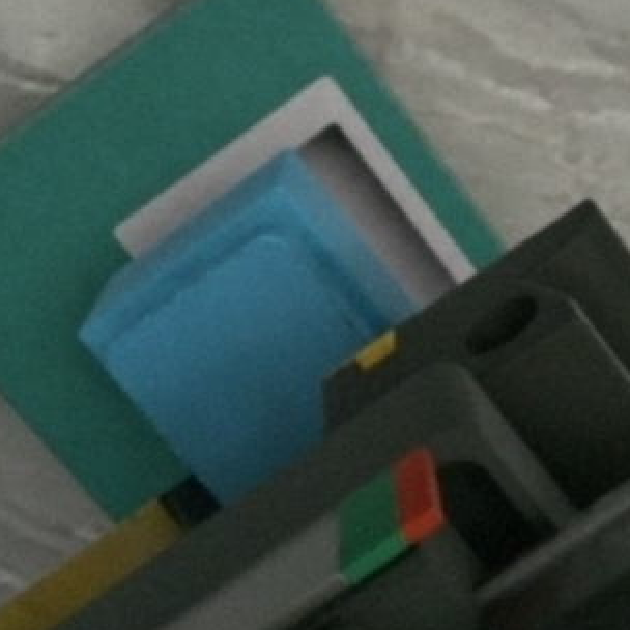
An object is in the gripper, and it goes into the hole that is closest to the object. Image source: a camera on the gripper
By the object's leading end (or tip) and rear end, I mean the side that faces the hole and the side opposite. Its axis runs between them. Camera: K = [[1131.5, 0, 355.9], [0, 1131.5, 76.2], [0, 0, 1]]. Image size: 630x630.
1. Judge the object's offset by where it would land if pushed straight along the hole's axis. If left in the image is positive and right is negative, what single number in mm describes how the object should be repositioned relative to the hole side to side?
-6 mm

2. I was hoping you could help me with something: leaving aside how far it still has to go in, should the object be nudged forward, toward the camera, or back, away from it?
back

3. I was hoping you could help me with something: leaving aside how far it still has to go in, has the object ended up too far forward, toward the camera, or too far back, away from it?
forward

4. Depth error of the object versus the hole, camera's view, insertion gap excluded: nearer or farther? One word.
nearer

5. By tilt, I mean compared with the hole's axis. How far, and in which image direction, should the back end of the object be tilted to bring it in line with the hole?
4° to the right

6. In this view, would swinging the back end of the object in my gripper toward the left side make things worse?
Yes

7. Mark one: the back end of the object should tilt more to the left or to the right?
right
